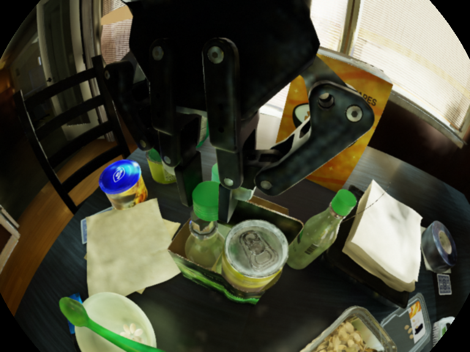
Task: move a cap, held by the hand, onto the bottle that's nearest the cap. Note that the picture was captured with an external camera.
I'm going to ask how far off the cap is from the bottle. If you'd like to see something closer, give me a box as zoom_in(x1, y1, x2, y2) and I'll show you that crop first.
zoom_in(160, 170, 260, 270)
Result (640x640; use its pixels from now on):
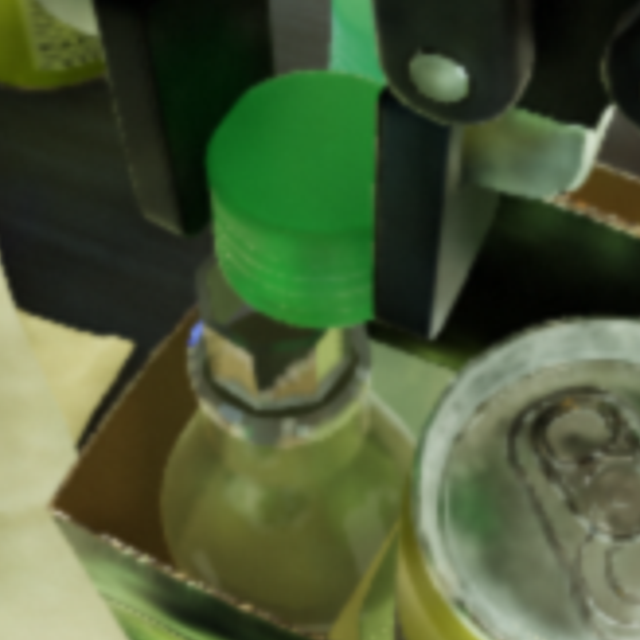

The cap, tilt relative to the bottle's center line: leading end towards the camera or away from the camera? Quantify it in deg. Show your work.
If it were straight, the cap would be seen about 36° from end-on
It's seen about 36° from end-on
Its back end leans 36 - 36 = 0°
Final answer: 0°

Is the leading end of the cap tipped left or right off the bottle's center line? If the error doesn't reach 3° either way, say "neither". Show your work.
Leading end at (324, 246)
10 mm back along its center line: (322, 193)
If it were straight, that would be at (323, 194)
The difference has a component of 0.4 px left
At about 8.78 px/mm, that's 0.4 / 8.78 = 0.0 mm
Its back end leans asin(0.0 / 10) = 0° that way
Final answer: neither

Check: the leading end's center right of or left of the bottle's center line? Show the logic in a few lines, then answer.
Leading end at (324, 246), bottle at (272, 287)
Gap along the axis ≈ 9.7 mm
Pushed straight on, it lands at (326, 290)
Its miss has a component of 54.3 px right
Scale that way ≈ 7.86 px/mm
Offset = 54.3 / 7.86 = 6.9 mm
Final answer: right

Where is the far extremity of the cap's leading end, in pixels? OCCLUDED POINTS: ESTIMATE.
(318, 165)

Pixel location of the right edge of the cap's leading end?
(430, 238)

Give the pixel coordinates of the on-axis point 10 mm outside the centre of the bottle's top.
(267, 240)

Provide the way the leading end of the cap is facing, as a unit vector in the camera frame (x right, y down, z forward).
[-0.08, 0.73, 0.68]

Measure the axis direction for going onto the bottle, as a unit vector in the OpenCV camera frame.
[-0.08, 0.72, 0.69]

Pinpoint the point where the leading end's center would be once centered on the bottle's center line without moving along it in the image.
(267, 242)

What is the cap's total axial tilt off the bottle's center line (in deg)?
0°
